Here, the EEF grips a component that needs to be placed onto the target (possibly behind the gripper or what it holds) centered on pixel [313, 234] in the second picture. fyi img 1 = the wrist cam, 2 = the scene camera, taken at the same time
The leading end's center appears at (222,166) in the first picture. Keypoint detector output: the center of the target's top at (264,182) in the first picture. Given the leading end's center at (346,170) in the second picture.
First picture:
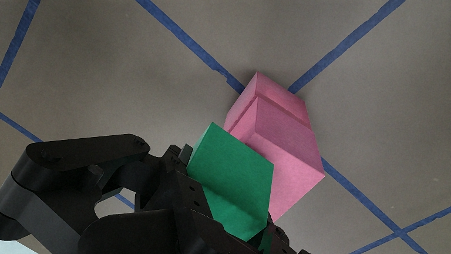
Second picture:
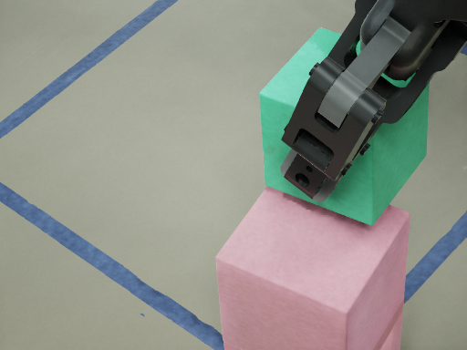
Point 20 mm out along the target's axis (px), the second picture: (313,201)
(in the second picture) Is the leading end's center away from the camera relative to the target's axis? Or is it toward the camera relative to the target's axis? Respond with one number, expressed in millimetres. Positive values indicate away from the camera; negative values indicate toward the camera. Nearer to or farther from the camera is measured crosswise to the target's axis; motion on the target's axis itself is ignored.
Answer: +29.7
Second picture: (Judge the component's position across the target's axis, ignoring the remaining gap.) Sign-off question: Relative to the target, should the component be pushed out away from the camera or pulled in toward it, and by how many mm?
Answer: In toward the camera, 29.7 mm
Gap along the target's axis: 5.4 mm
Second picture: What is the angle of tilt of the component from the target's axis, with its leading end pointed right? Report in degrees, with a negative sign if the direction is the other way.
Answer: +2
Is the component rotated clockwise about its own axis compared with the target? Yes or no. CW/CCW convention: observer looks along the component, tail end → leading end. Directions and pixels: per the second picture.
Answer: Yes
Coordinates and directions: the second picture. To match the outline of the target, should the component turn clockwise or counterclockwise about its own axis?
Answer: Counterclockwise
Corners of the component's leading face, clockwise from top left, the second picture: (322,118), (427,155), (372,227), (264,185)
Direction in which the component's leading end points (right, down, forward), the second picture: [0.06, 0.73, 0.68]
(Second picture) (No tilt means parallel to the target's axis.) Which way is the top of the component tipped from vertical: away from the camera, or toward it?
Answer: away
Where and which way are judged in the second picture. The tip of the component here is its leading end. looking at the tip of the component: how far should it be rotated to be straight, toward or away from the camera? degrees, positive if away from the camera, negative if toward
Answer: +5°
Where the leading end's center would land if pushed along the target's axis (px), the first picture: (223,161)
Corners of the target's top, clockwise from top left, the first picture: (254,131), (326,176), (273,224), (208,188)
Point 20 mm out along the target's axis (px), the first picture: (264,203)
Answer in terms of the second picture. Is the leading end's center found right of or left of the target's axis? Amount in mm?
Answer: 12.8 mm right
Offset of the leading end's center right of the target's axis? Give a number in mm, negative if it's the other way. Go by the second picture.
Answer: +12.8
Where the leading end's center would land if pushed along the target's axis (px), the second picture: (346,179)
